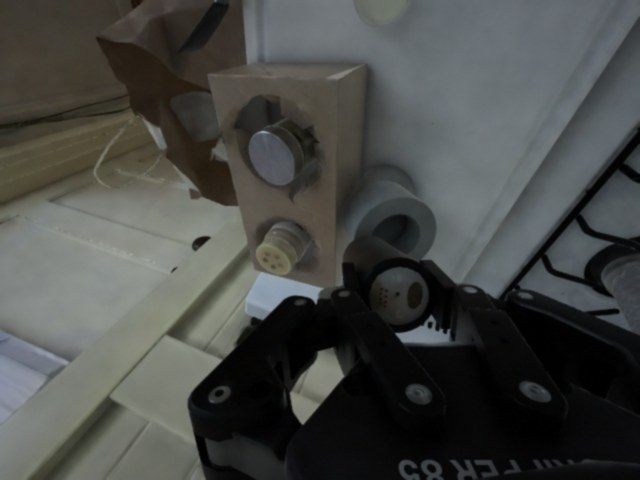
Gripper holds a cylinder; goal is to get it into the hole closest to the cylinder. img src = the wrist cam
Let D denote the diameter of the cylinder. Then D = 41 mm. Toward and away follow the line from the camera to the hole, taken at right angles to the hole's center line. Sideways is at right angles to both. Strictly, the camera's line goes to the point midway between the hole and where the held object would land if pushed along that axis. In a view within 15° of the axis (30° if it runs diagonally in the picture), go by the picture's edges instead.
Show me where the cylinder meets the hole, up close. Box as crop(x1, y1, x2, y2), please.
crop(230, 160, 490, 420)
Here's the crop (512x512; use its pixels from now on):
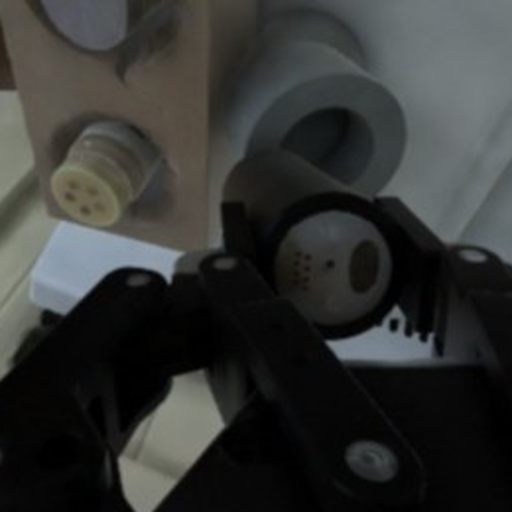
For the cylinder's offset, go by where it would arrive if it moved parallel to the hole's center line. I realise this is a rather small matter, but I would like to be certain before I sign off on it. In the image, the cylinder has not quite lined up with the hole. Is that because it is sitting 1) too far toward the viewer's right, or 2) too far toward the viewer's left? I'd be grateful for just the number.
2
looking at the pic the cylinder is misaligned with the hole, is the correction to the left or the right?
to the right
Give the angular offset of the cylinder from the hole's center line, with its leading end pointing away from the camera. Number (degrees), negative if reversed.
21
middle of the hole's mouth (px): [326, 153]
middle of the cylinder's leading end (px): [271, 198]
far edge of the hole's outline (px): [346, 187]
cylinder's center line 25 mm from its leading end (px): [282, 211]
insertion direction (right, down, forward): [-0.11, -0.46, 0.88]
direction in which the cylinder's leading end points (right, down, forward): [0.02, -0.12, 0.99]
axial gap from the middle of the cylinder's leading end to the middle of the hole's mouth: 1.3 cm
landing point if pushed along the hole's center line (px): [263, 183]
